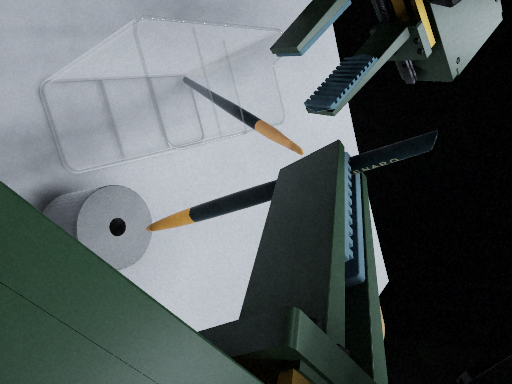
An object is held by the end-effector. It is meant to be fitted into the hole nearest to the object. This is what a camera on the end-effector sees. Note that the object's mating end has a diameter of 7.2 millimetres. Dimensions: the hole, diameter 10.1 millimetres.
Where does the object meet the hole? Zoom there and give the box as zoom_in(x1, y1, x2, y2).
zoom_in(80, 170, 190, 280)
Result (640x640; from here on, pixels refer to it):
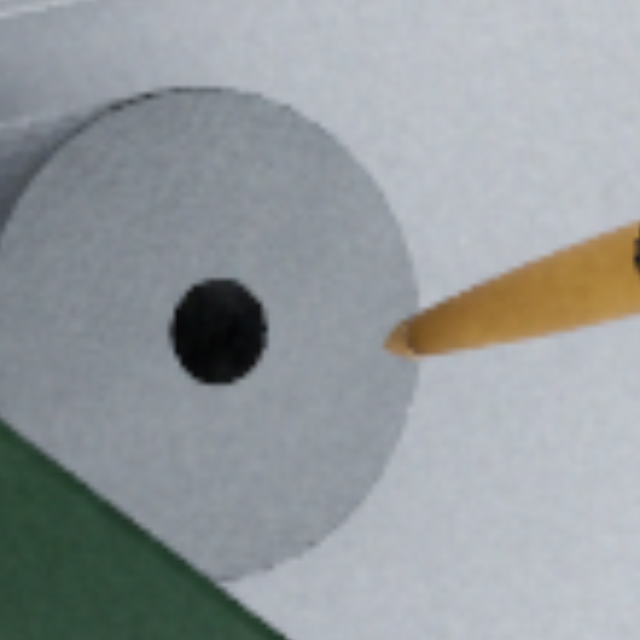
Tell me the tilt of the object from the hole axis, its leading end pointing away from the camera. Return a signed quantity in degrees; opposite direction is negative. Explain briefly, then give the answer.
If it were straight, the object would be seen about 36° from end-on
It's seen about 33° from end-on
Its rear end leans 36 - 33 = 3° towards the camera, so its leading end points away from the camera
Answer: 3
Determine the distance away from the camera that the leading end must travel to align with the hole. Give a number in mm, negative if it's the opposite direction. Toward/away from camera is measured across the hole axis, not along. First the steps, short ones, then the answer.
Leading end at (382, 347), hole at (219, 331)
Gap along the axis ≈ 17.6 mm
Pushed straight in, it lands at (271, 354)
Its miss has a component of 50.9 px away from the camera
Scale that way ≈ 9.38 px/mm
Offset = 50.9 / 9.38 = 5.4 mm
Answer: -5.4
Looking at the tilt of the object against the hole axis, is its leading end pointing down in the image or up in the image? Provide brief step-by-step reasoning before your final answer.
Leading end at (382, 347)
30 mm back along its center line: (581, 286)
If it were straight, that would be at (601, 333)
The difference has a component of 47.9 px up in the image
At about 12.08 px/mm, that's 47.9 / 12.08 = 4.0 mm
Its rear end leans asin(4.0 / 30) = 8° that way, so its leading end points down in the image
Answer: Down
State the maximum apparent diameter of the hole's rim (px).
107
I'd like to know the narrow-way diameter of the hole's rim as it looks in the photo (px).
96
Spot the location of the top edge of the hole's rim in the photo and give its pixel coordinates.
(217, 278)
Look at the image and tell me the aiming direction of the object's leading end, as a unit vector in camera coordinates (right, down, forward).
[-0.73, 0.23, 0.64]
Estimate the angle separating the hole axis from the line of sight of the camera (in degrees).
32
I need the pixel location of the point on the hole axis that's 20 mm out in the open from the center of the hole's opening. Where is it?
(345, 321)
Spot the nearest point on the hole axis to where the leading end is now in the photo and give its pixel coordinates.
(330, 323)
